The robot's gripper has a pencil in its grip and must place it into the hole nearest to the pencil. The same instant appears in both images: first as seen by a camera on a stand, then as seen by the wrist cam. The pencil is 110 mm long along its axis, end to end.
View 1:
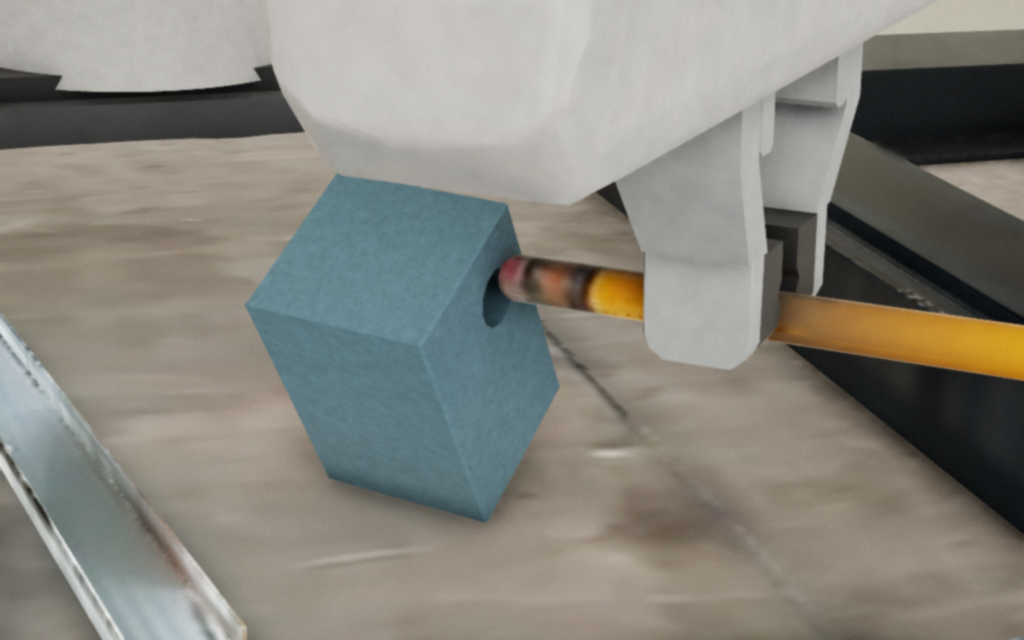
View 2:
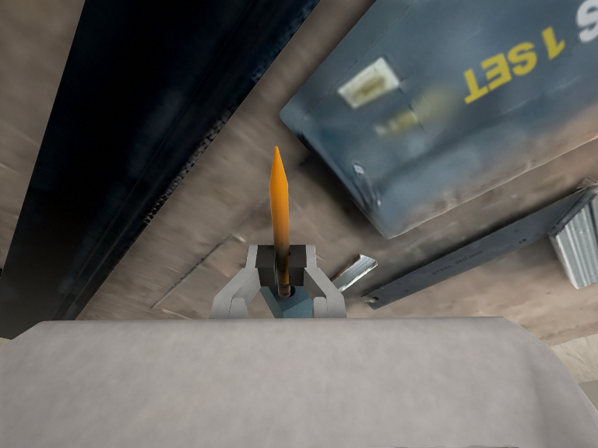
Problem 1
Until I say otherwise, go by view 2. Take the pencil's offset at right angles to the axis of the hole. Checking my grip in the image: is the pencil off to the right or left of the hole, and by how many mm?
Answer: Left, 2.3 mm
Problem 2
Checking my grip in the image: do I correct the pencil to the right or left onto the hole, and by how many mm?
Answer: Right, 2.3 mm
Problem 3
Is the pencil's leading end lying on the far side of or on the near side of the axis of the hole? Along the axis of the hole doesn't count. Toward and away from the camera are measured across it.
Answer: near side
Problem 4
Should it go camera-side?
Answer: No.
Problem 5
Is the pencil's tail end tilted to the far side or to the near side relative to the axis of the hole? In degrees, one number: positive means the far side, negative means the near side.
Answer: -3.5
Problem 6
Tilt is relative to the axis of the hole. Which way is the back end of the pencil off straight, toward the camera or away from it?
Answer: Toward the camera, by 3.5°.
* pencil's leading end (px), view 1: (506, 276)
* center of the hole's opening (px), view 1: (497, 297)
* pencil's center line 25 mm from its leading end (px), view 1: (635, 295)
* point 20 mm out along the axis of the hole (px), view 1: (600, 319)
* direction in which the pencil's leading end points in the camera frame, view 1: [-0.88, -0.14, 0.45]
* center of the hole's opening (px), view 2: (287, 290)
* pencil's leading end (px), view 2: (284, 294)
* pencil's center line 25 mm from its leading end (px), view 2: (283, 274)
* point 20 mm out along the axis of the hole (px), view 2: (286, 273)
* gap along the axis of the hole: 0.5 mm
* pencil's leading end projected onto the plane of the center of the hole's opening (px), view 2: (284, 294)
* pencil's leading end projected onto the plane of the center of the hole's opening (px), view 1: (503, 275)
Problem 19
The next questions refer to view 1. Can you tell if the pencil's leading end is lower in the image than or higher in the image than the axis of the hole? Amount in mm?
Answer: 3.9 mm higher
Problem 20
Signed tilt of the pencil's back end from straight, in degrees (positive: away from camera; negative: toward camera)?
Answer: -1.8°
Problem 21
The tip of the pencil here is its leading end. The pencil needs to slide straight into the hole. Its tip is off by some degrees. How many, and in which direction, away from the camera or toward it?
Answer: 1.8 degrees, away from the camera.
